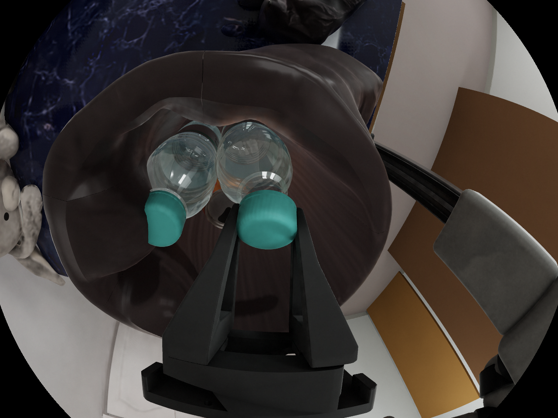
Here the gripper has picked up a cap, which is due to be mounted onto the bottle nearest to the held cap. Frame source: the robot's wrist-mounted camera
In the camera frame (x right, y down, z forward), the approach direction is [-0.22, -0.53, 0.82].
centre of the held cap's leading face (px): (267, 210)
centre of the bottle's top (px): (262, 195)
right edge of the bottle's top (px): (287, 188)
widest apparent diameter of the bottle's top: 52 px
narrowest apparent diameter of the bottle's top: 45 px
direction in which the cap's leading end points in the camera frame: [0.01, -0.76, 0.65]
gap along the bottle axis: 17 mm
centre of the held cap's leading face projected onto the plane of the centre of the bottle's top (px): (262, 195)

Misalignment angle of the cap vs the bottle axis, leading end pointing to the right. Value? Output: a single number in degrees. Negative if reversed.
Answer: 16

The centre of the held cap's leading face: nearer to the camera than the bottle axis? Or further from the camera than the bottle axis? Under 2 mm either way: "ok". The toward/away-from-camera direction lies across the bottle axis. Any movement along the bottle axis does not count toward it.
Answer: ok

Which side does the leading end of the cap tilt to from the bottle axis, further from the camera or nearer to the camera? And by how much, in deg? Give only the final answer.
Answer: nearer, 13 deg

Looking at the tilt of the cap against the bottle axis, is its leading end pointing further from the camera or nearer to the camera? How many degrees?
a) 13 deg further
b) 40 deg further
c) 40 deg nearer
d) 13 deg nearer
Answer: d
